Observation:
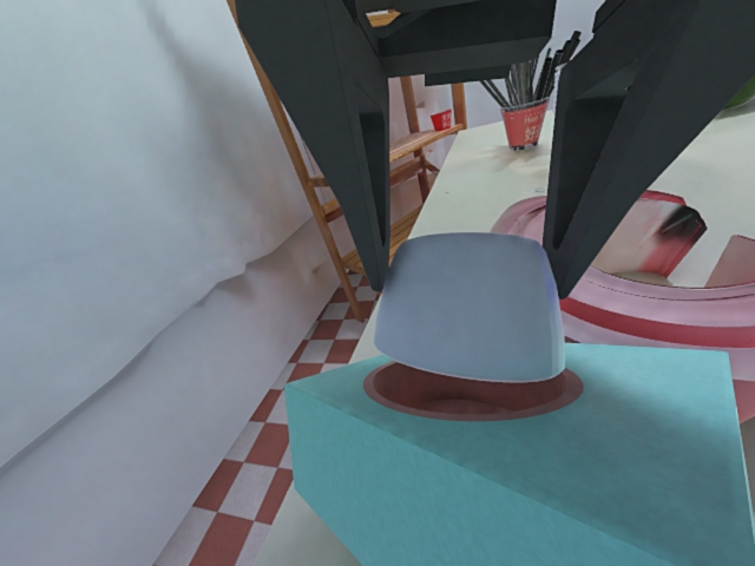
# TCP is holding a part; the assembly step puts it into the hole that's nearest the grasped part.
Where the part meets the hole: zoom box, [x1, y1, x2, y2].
[290, 150, 620, 480]
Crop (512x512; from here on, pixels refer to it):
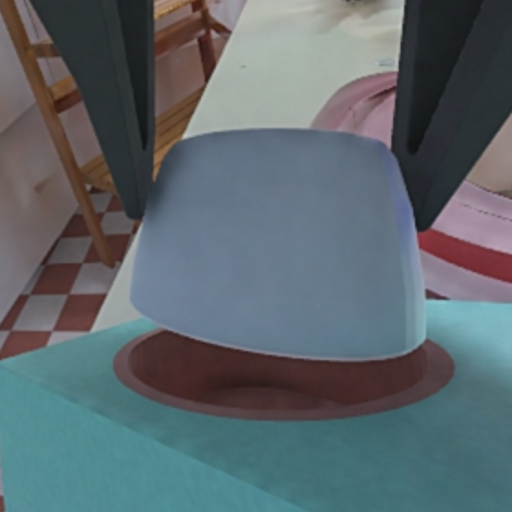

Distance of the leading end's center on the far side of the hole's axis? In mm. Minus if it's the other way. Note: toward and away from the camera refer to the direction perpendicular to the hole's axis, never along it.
-0.2

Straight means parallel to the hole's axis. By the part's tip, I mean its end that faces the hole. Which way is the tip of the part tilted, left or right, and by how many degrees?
Left, 10 degrees

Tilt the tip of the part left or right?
Right
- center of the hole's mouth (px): (262, 344)
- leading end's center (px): (260, 312)
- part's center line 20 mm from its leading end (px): (265, 227)
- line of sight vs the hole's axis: 73°
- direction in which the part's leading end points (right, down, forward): [-0.06, 1.00, -0.01]
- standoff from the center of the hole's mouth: 7.5 mm
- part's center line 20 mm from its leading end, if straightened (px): (250, 227)
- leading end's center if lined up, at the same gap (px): (258, 312)
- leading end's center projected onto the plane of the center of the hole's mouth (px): (264, 344)
